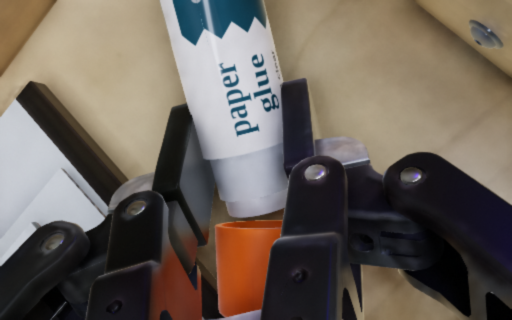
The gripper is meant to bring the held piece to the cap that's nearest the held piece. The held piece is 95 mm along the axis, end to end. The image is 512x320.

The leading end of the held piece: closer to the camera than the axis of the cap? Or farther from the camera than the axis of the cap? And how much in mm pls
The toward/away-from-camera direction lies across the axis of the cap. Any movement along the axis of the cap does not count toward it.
Hard to tell from this view: probably between 2.0 mm closer and 11.0 mm farther. A closer look or another angle would help.
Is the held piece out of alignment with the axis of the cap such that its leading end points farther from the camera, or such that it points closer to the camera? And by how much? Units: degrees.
farther, 12 deg
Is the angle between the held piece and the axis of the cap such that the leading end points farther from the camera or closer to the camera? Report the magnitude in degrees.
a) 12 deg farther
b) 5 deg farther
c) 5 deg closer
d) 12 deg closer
a
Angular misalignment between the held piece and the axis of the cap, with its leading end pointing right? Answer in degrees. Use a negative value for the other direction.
13
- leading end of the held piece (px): (264, 204)
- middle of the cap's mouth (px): (265, 224)
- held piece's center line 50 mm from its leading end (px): (218, 27)
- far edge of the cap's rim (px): (265, 220)
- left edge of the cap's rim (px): (221, 224)
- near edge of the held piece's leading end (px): (266, 213)
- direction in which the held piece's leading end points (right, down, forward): [0.24, 0.95, 0.17]
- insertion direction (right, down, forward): [0.02, 1.00, -0.03]
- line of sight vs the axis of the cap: 85 deg
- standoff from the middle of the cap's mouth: 5.3 mm
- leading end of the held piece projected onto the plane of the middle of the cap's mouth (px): (264, 223)
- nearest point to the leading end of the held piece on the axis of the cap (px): (264, 204)
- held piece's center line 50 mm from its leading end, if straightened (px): (260, 27)
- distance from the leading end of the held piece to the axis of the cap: 3.6 mm
